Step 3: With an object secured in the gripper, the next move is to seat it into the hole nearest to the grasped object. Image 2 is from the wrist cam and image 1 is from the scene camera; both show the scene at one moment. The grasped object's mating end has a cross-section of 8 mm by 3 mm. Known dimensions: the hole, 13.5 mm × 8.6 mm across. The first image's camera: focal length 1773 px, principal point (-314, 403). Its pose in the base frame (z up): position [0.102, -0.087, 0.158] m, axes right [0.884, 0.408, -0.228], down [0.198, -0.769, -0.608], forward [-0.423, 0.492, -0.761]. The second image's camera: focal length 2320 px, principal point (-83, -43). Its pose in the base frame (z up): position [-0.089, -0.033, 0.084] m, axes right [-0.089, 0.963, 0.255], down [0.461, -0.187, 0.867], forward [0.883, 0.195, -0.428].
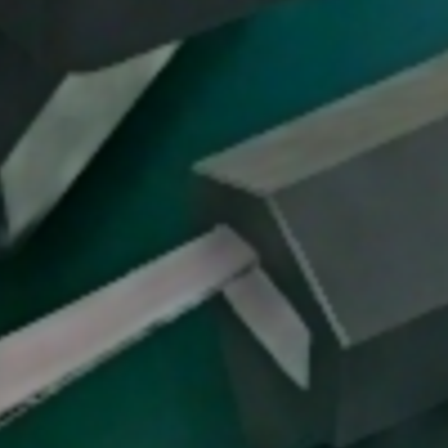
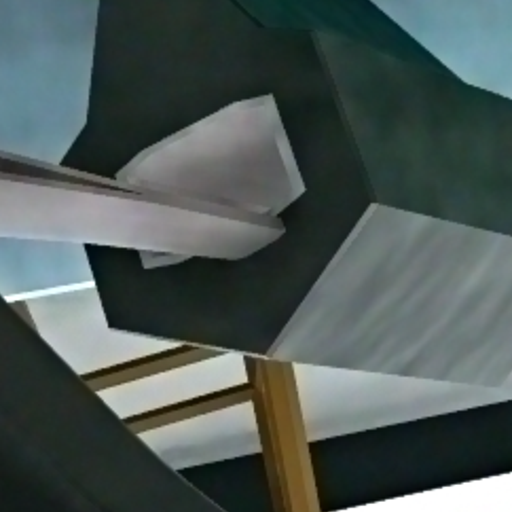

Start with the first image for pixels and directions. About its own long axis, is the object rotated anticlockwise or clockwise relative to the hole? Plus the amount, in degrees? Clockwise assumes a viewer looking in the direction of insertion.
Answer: anticlockwise, 2°

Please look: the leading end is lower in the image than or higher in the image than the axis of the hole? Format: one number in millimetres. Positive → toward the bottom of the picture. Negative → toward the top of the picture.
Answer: -5.8

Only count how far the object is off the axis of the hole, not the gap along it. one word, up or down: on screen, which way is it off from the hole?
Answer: up

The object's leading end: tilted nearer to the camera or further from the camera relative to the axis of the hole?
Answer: further

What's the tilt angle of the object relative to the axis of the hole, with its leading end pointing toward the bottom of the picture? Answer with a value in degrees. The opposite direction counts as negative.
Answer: -5

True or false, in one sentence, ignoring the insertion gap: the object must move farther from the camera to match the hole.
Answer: True, it must move farther from the camera.

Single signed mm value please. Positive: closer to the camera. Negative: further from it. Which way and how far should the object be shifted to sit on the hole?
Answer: -3.2
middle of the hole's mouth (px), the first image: (260, 306)
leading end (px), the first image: (242, 244)
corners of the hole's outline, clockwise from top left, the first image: (222, 228), (303, 325), (300, 384), (221, 288)
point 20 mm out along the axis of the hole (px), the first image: (64, 393)
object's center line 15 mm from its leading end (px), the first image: (101, 324)
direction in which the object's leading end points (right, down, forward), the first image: [0.87, -0.48, 0.08]
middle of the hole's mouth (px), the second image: (207, 182)
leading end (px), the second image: (257, 239)
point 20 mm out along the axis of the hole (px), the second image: (62, 149)
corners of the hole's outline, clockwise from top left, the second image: (123, 168), (260, 97), (295, 197), (154, 266)
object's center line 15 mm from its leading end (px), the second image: (136, 219)
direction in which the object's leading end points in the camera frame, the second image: [0.69, 0.18, 0.70]
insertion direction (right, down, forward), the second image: [0.62, 0.19, 0.76]
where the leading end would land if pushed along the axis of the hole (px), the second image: (259, 239)
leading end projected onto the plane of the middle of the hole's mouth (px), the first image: (245, 243)
